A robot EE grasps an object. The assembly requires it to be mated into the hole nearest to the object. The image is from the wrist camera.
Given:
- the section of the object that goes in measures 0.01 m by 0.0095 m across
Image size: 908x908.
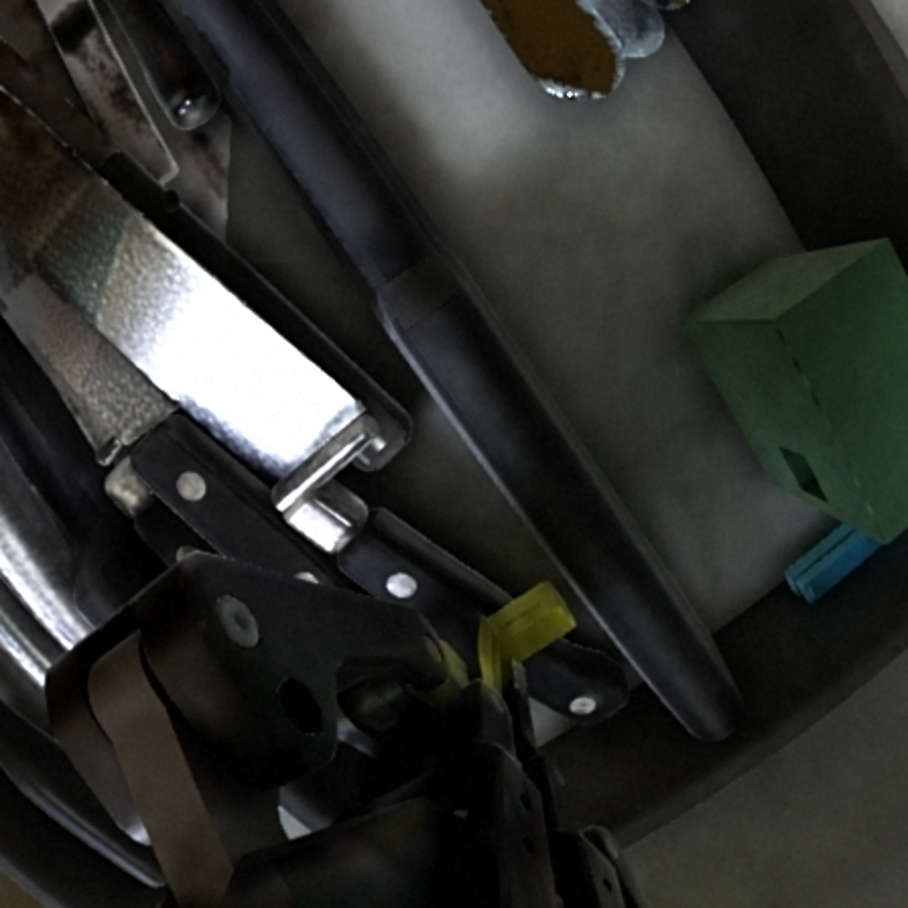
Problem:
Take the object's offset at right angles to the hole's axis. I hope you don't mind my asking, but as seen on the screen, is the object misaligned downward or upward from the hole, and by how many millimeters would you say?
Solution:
Upward, 8.4 mm

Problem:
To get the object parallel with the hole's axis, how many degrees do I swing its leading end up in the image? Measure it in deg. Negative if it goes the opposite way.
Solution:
1

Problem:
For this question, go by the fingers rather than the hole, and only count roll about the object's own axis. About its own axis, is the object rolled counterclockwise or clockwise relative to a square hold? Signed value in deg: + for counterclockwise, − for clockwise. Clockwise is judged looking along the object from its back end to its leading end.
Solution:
-23

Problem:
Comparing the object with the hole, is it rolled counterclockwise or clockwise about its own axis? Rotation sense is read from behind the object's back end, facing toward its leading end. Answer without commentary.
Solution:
Clockwise

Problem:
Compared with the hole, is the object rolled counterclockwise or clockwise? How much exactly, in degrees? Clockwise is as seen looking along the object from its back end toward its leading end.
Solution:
Clockwise, 24 deg

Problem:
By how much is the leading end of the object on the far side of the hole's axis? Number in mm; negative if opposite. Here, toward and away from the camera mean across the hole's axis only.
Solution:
-4.8

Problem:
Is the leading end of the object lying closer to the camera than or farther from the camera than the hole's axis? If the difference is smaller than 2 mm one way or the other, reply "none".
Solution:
Closer
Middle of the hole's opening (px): (802, 473)
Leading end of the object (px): (562, 601)
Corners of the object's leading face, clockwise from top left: (546, 577), (563, 598), (578, 626), (560, 605)
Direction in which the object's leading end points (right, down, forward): [0.83, -0.56, -0.03]
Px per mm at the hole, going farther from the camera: 1.1
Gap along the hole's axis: 65.5 mm
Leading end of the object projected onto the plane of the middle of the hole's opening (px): (787, 442)
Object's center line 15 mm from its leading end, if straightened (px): (509, 636)
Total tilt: 1 deg
